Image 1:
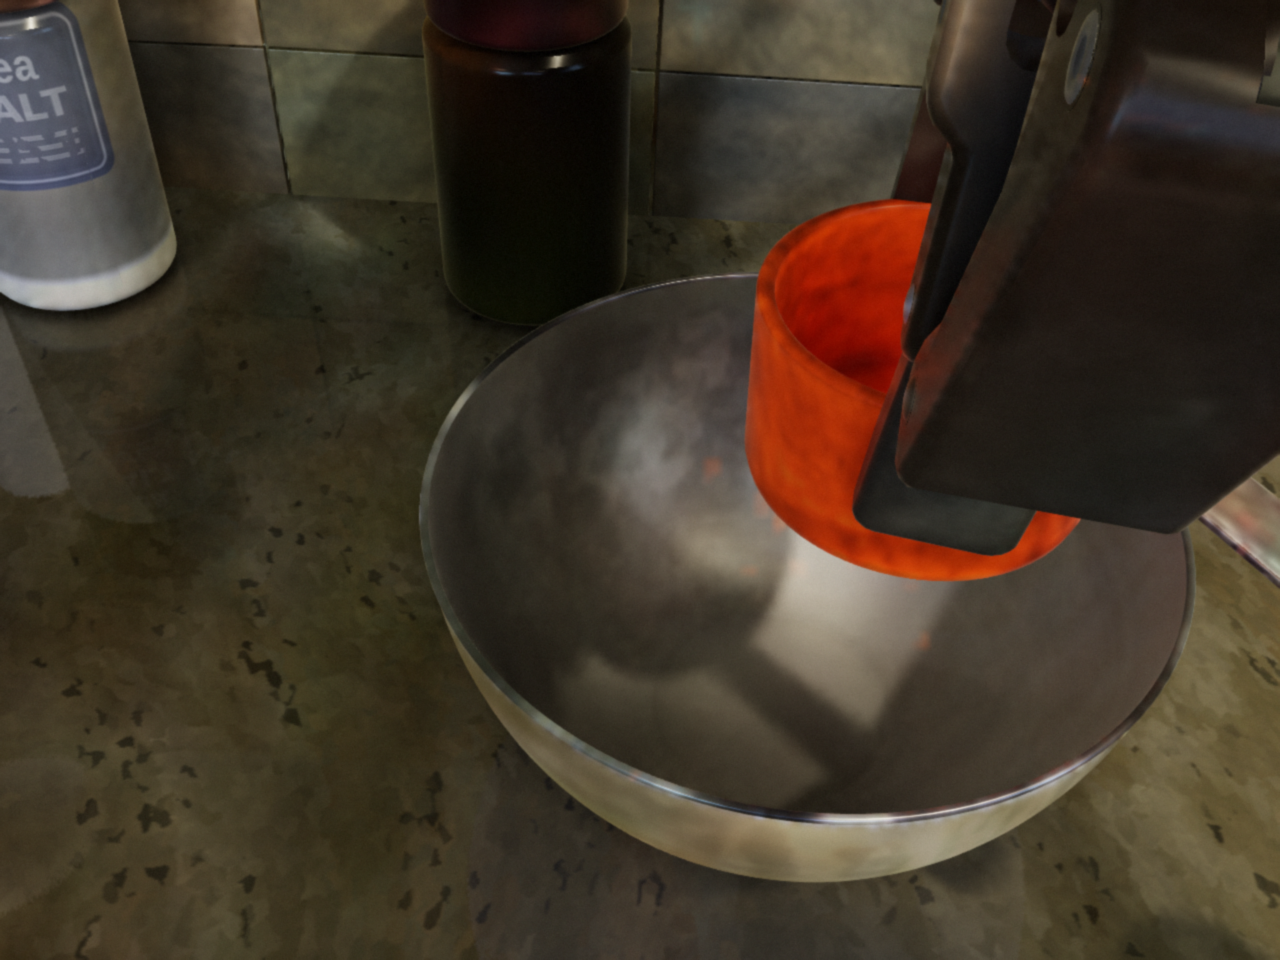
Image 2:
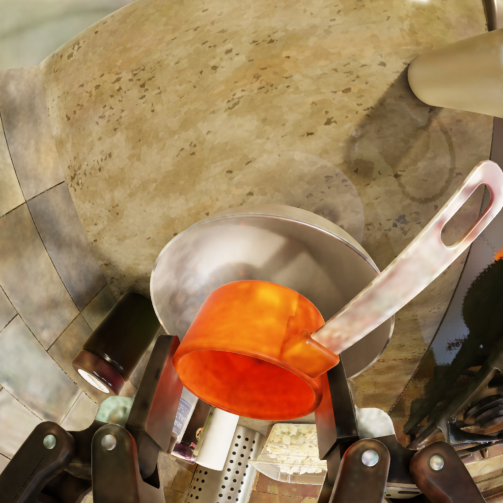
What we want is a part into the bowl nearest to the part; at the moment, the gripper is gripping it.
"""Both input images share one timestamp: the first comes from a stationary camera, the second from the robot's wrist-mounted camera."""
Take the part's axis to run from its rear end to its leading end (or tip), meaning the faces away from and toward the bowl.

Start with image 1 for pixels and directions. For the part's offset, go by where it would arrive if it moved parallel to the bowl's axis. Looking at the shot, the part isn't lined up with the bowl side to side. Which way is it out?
Right
